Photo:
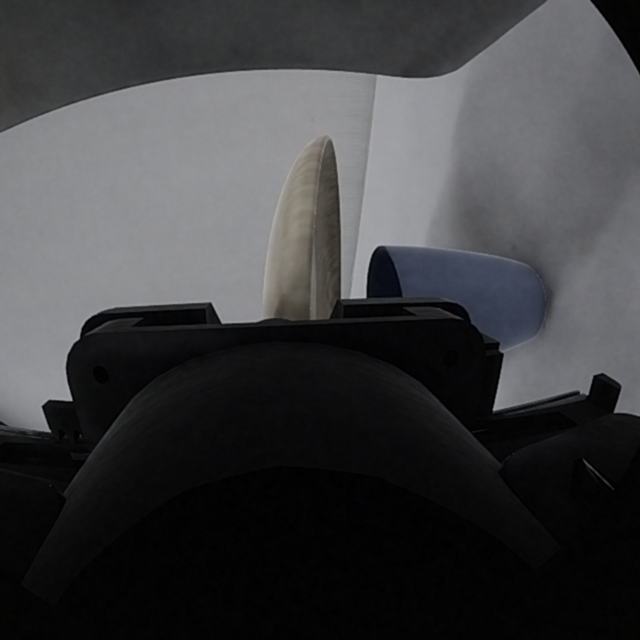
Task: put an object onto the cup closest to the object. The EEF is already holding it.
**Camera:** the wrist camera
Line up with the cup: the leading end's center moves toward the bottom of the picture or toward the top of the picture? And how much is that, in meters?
0.0000 m
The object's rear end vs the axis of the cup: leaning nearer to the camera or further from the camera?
further
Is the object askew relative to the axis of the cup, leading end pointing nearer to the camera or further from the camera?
nearer
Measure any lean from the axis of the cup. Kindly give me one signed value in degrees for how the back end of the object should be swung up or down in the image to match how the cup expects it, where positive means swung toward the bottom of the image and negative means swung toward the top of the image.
+6°
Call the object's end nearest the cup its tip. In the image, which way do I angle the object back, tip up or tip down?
Tip up
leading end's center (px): (333, 316)
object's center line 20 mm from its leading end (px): (298, 315)
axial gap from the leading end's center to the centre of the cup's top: 0.0288 m
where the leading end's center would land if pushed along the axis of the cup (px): (382, 312)
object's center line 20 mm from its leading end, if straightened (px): (298, 318)
